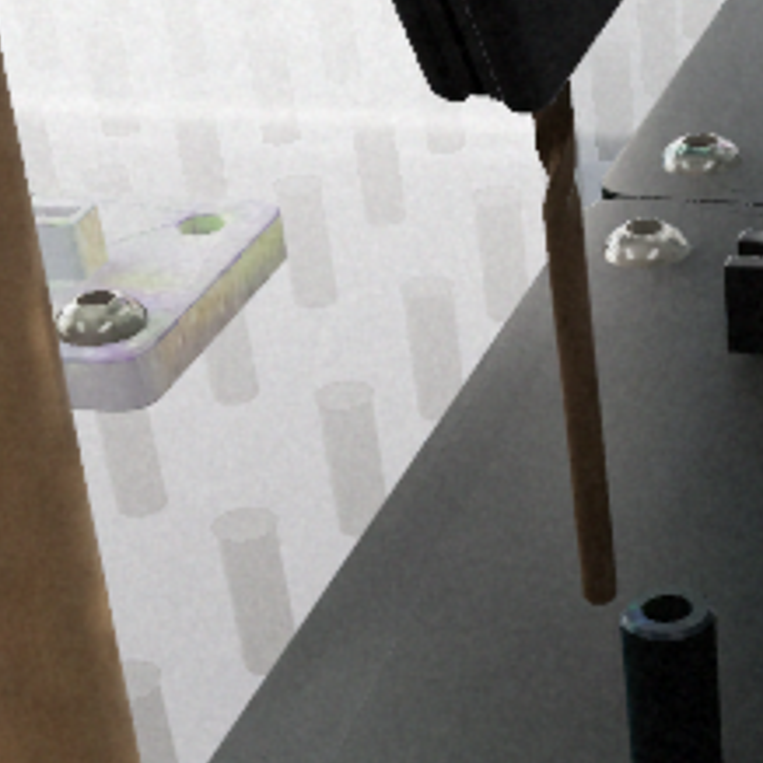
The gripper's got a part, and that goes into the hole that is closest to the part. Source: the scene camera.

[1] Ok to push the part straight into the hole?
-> Not yet. Swing the part's back end 6.9° away from the camera, pivoting on its leading end. Move the part 4.3 mm right and 1.7 mm away from the camera. Then slide it straight in.

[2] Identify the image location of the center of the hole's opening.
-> (667, 608)

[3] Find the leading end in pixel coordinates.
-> (600, 595)

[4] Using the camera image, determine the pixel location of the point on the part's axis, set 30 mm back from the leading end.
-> (560, 185)

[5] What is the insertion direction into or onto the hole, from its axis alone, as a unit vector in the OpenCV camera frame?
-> [0.04, 0.80, 0.60]

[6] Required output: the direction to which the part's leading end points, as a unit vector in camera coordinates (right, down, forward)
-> [0.04, 0.72, 0.69]

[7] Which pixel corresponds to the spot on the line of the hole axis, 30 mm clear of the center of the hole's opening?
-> (639, 182)

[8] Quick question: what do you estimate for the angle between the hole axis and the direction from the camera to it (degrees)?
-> 56.8°

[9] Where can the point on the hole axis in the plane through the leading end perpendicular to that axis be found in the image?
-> (664, 576)

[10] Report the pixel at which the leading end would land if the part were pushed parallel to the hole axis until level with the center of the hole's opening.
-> (603, 627)

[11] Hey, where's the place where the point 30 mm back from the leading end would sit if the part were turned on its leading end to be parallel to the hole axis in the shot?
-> (562, 157)
